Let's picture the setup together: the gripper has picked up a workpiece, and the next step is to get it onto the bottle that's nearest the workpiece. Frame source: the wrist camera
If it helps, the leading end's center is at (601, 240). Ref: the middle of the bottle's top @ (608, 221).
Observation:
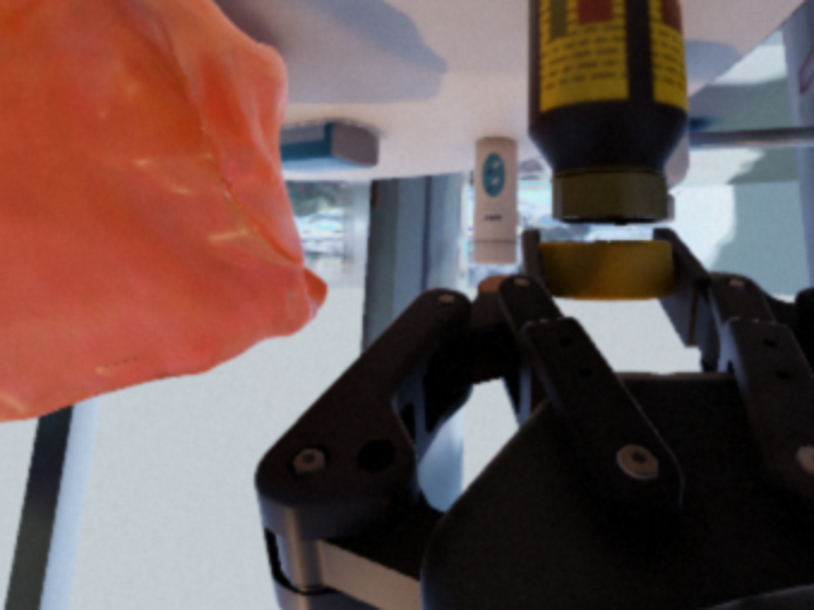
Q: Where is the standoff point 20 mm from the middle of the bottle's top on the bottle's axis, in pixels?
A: (611, 286)
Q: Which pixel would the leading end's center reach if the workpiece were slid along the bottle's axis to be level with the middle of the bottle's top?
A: (601, 221)
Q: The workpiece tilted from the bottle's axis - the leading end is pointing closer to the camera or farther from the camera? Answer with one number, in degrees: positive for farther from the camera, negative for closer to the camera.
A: -3
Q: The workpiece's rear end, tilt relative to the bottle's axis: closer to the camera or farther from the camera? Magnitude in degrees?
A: farther, 3 deg
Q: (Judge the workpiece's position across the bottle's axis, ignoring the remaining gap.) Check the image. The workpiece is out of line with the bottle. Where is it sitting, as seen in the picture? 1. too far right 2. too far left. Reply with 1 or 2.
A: 2
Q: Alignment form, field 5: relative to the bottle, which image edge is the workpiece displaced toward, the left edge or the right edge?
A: Left edge
